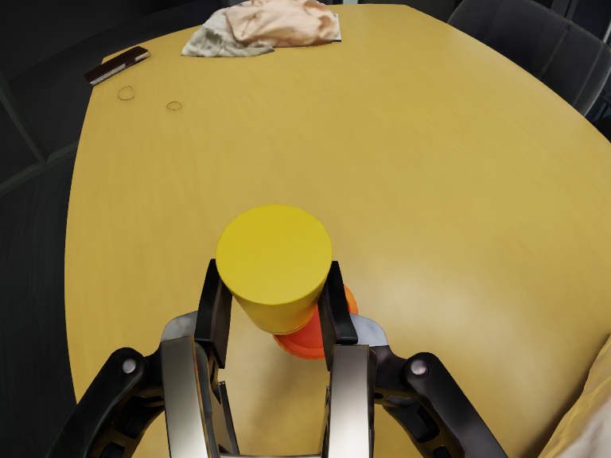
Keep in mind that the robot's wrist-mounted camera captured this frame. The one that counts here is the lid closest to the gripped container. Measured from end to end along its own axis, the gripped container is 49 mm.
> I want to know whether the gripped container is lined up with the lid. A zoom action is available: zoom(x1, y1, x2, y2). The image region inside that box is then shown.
zoom(130, 160, 370, 400)
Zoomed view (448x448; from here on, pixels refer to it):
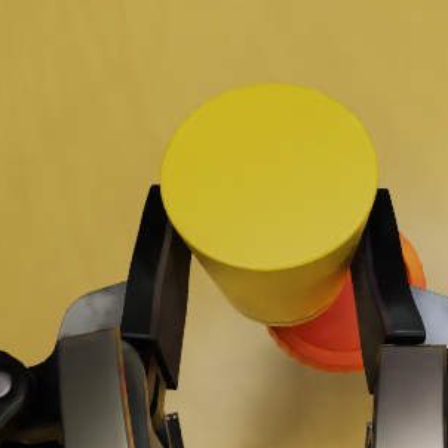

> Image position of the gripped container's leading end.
(281, 264)

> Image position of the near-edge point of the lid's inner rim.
(348, 350)

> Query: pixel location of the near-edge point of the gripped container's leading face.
(283, 327)

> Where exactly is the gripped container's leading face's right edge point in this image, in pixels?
(346, 261)

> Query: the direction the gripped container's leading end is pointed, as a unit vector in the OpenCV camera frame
[-0.02, 0.59, 0.81]

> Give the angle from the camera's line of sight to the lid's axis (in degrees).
19°

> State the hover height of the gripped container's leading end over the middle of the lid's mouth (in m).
0.0137 m

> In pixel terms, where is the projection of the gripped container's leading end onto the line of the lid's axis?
(344, 267)

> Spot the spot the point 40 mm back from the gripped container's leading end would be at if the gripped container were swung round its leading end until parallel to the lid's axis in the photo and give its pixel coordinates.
(267, 194)

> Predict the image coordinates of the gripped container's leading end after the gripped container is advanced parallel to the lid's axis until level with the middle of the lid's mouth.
(284, 281)

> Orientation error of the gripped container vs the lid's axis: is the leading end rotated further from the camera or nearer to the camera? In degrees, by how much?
nearer, 1°

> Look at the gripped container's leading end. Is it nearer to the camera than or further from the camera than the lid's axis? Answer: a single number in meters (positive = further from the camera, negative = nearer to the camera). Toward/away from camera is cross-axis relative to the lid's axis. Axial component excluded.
0.0017

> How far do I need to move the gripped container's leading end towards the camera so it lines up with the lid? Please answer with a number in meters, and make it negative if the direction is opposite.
0.0017

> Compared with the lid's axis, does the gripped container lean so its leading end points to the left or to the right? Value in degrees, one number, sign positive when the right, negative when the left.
-1

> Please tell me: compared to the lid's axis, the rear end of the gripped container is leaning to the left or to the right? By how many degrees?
right, 1°

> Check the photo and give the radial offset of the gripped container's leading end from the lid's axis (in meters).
0.0166 m
